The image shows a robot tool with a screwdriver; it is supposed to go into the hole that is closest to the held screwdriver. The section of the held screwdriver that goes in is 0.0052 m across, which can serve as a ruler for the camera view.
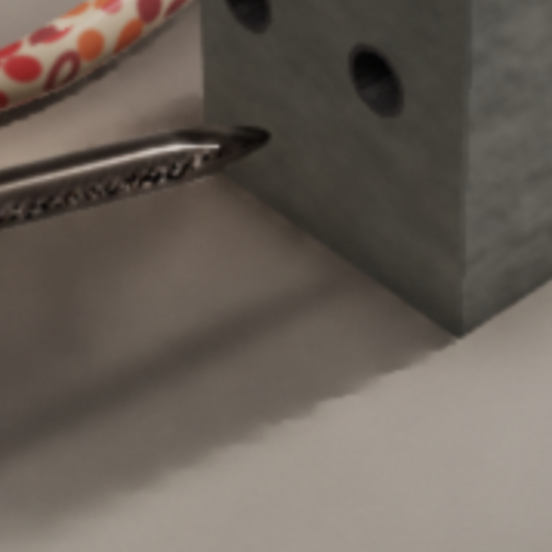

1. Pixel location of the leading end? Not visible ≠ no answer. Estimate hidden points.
[266, 135]
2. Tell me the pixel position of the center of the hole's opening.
[376, 81]
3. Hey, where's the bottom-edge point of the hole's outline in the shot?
[392, 110]
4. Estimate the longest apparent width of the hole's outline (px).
67 px
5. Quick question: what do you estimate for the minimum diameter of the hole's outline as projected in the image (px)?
37 px
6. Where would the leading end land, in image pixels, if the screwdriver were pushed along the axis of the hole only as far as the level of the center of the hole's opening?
[368, 78]
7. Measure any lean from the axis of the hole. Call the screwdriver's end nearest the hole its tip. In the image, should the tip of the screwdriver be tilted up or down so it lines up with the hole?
up
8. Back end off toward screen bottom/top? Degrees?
Toward screen top, 13°
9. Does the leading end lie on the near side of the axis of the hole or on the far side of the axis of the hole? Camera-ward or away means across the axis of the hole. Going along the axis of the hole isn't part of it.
far side
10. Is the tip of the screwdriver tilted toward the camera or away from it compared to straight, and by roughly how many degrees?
Away from the camera, 5°
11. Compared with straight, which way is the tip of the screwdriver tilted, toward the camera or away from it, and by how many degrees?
Away from the camera, 5°
